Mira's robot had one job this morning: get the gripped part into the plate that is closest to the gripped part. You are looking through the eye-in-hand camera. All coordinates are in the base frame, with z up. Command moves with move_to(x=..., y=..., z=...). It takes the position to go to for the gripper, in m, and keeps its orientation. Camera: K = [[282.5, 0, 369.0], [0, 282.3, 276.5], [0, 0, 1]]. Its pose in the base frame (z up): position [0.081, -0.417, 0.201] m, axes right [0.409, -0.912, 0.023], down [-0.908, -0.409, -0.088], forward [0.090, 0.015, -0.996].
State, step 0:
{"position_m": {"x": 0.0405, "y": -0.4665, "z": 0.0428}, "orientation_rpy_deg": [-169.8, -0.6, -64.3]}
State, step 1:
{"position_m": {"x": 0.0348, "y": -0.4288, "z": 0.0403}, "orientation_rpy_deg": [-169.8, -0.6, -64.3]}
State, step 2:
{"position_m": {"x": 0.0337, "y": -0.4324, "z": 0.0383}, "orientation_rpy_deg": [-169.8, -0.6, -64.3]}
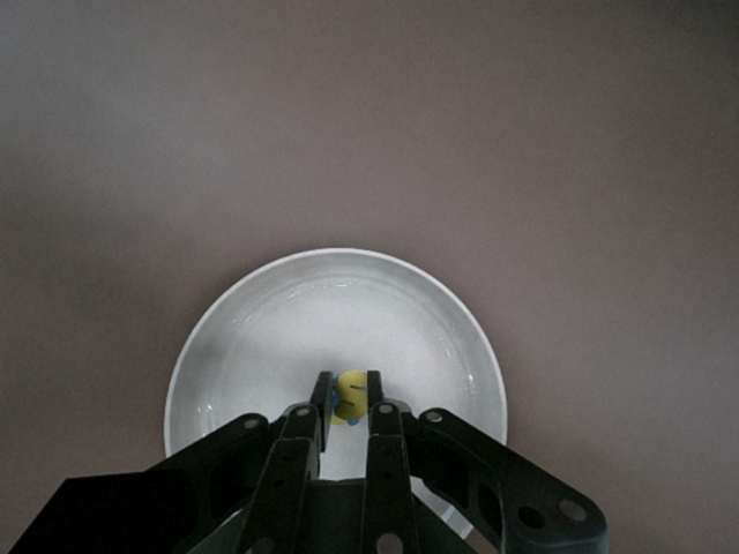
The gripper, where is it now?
{"x": 0.0337, "y": -0.4324, "z": 0.0383}
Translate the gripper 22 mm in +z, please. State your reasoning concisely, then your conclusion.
Now at {"x": 0.0337, "y": -0.4324, "z": 0.0383}
Move by {"x": 0.0000, "y": 0.0000, "z": 0.0220}
x: 0.0337 + 0.0000 = 0.0337
y: -0.4324 + 0.0000 = -0.4324
z: 0.0383 + 0.0220 = 0.0603
So: move_to(x=0.0337, y=-0.4324, z=0.0603)
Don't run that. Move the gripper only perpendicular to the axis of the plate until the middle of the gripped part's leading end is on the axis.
move_to(x=0.0172, y=-0.4307, z=0.0383)
